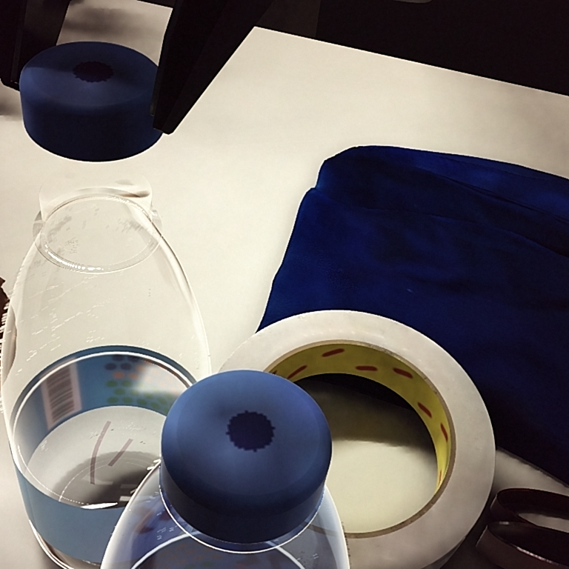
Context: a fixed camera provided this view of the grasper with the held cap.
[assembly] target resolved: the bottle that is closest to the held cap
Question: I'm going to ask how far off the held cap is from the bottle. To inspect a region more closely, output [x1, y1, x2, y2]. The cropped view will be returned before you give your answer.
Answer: [0, 10, 330, 340]
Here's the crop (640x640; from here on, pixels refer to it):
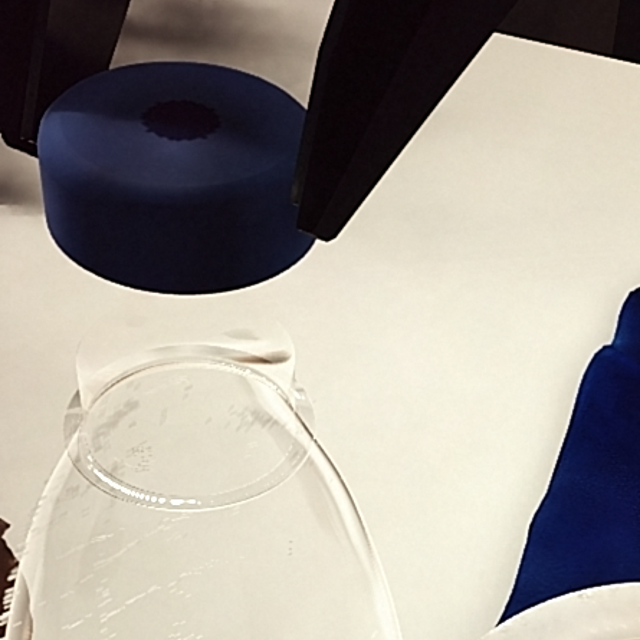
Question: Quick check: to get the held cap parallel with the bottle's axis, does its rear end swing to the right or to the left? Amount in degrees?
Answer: Left, 1°
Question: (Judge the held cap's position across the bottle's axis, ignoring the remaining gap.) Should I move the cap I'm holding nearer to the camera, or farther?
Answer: I should move it nearer.
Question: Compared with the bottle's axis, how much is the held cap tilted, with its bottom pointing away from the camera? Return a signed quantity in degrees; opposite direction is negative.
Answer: 1
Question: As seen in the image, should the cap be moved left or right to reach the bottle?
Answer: Left
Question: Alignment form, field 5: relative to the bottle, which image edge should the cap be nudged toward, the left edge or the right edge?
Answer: Left edge
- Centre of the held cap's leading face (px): (186, 217)
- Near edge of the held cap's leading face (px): (191, 298)
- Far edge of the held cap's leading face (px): (181, 146)
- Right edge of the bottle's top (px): (316, 413)
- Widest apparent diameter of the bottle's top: 253 px
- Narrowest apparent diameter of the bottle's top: 160 px
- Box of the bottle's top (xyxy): [63, 343, 315, 504]
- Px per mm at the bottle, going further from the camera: 4.9
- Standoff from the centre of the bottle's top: 30.2 mm
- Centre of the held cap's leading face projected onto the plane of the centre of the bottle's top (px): (198, 411)
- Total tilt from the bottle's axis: 1°
